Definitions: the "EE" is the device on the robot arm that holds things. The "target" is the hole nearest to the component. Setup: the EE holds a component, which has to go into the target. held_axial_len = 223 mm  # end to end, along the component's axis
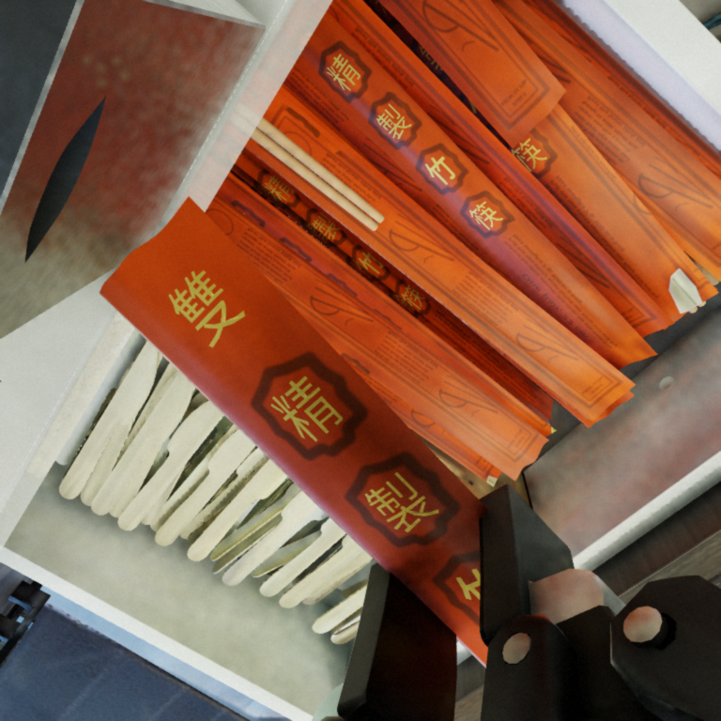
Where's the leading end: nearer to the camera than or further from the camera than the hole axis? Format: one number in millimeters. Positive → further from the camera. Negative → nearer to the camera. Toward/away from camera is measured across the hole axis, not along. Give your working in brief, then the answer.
Leading end at (139, 244), hole at (61, 185)
Gap along the axis ≈ 10.1 mm
Pushed straight in, it lands at (89, 209)
Its miss has a component of 36.5 px further from the camera
Scale that way ≈ 2.32 px/mm
Offset = 36.5 / 2.32 = 15.7 mm
Answer: 15.7
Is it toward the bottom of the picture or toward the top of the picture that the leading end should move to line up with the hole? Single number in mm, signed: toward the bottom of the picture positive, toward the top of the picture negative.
-0.7
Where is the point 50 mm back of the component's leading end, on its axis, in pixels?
(329, 437)
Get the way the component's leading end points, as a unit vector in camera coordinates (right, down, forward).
[-0.68, -0.72, -0.17]
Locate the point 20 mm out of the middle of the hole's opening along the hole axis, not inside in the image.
(177, 266)
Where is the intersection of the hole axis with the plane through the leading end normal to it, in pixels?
(121, 227)
